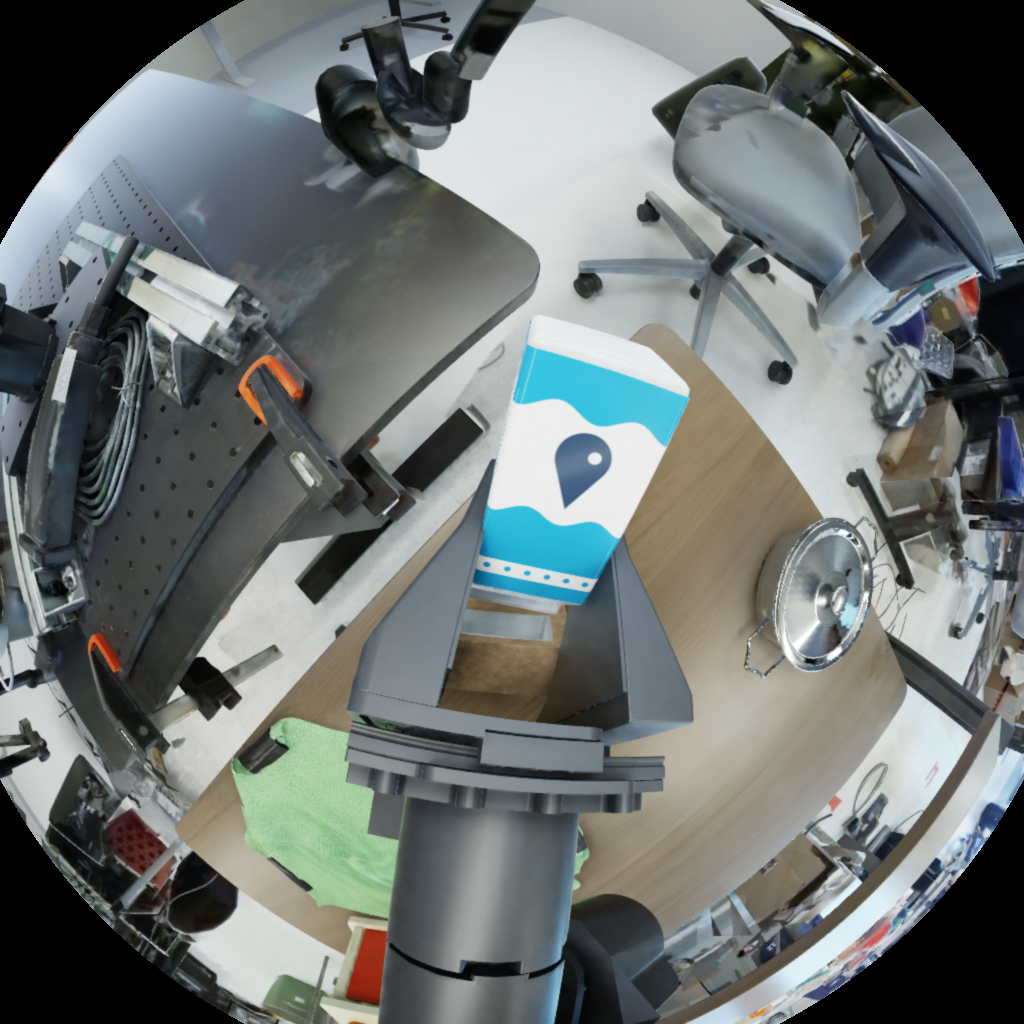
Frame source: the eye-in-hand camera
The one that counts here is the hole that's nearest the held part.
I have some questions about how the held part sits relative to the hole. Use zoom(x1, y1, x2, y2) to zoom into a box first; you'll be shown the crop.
zoom(310, 300, 750, 740)
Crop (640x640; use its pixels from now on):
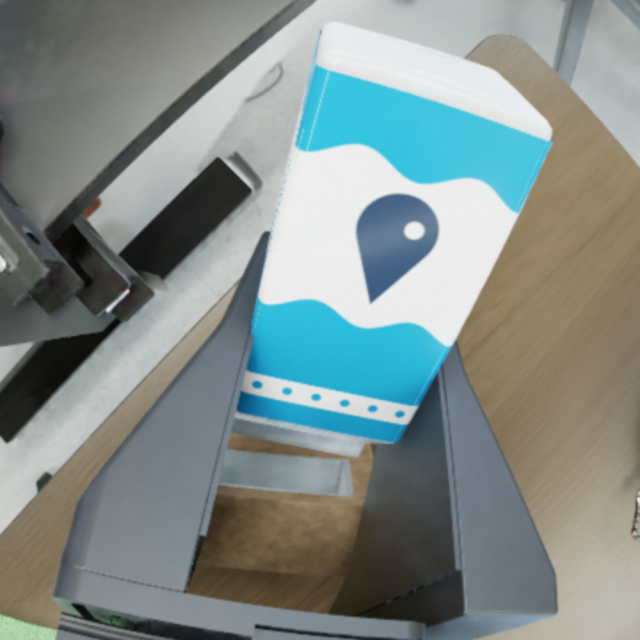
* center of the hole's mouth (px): [280, 471]
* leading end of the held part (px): [293, 443]
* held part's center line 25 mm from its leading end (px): [316, 382]
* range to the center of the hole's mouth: 17.7 cm
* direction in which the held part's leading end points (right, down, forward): [-0.23, 0.77, 0.60]
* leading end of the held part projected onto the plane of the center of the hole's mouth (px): [288, 483]
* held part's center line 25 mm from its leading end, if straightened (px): [303, 364]
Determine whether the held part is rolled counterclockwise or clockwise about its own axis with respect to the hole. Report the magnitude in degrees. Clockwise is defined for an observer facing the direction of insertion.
0 degrees
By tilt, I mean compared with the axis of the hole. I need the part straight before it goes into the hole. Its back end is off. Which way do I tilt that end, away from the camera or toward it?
Away from the camera.
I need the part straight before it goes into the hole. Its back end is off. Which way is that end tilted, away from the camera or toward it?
Toward the camera.
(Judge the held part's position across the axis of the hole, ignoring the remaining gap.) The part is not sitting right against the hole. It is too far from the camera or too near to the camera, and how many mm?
Too near to the camera, by 6 mm.
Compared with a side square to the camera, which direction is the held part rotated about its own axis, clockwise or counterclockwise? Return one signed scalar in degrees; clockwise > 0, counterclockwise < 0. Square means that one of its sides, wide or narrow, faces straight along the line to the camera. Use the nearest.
-13
